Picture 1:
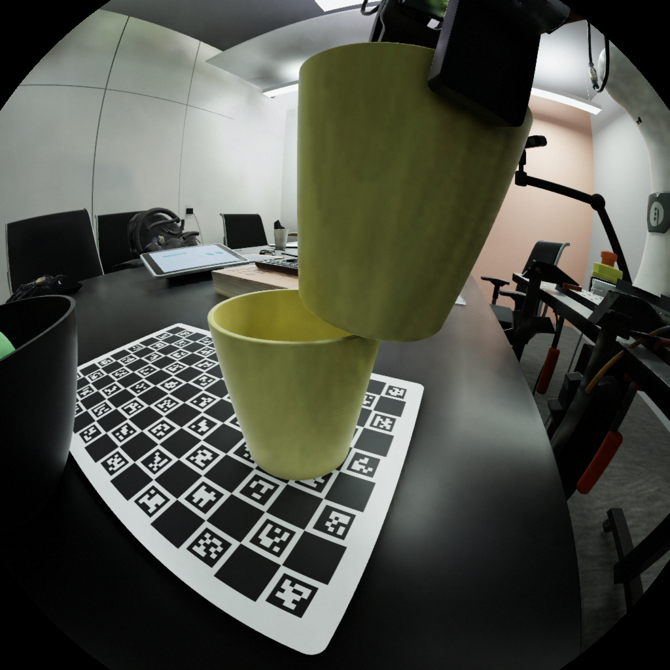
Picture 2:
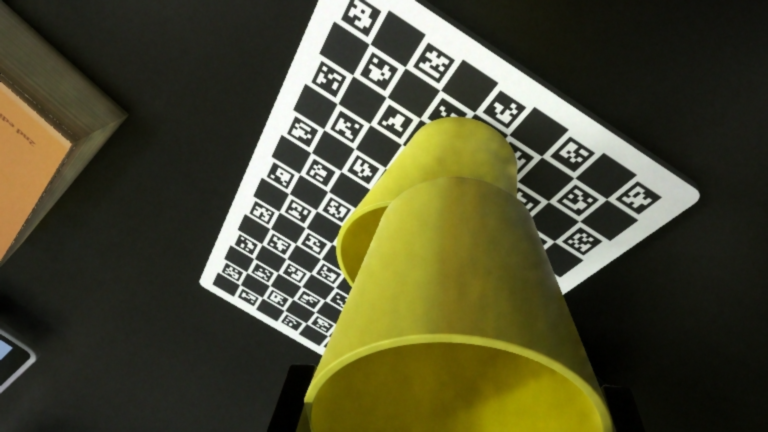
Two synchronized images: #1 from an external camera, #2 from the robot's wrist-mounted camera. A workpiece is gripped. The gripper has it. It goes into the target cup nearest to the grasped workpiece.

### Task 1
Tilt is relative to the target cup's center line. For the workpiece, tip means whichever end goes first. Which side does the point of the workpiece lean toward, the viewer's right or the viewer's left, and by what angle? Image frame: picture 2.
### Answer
The viewer's left, 10°

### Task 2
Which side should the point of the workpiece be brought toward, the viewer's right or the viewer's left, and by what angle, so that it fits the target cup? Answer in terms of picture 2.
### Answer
The viewer's right, 10°

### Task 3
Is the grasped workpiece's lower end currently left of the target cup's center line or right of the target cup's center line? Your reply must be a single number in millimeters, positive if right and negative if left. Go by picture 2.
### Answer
8.4

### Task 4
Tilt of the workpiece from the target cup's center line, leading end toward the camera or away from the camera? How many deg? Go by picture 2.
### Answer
Away, 7 degrees

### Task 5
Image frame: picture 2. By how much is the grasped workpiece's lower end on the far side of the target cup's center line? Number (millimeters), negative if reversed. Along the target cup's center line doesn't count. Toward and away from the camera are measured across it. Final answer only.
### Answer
-31.9

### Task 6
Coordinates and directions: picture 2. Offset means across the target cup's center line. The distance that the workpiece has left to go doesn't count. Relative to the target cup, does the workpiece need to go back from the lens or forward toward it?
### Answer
Back from the lens, 31.9 mm.
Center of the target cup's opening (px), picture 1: [296, 308]
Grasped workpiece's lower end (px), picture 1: [371, 302]
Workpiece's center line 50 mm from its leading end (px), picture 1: [400, 175]
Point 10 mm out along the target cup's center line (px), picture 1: [296, 285]
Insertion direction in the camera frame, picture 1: [-0.05, 0.93, 0.37]
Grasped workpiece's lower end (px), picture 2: [455, 239]
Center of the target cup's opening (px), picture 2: [422, 272]
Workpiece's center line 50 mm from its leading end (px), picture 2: [453, 345]
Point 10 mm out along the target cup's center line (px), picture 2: [415, 290]
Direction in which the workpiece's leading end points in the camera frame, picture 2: [0.12, -0.60, 0.79]
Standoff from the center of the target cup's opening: 7.0 mm
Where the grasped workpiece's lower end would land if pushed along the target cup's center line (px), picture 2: [459, 227]
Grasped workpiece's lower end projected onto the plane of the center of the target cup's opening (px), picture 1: [370, 319]
